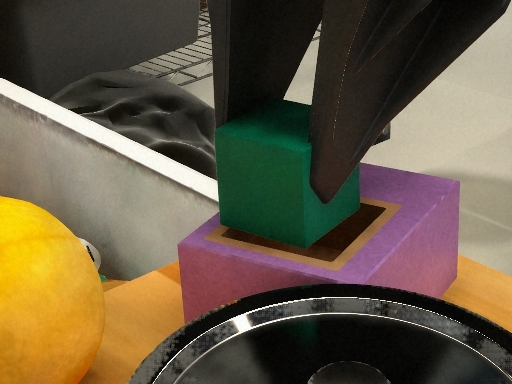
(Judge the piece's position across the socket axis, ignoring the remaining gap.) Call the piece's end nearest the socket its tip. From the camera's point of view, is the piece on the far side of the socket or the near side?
The far side
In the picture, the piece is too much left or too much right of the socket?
Too much left
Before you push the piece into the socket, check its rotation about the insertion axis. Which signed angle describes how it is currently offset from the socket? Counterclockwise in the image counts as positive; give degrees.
-5°
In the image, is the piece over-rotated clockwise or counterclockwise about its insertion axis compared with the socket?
clockwise
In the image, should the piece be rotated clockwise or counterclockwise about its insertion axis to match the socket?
counterclockwise
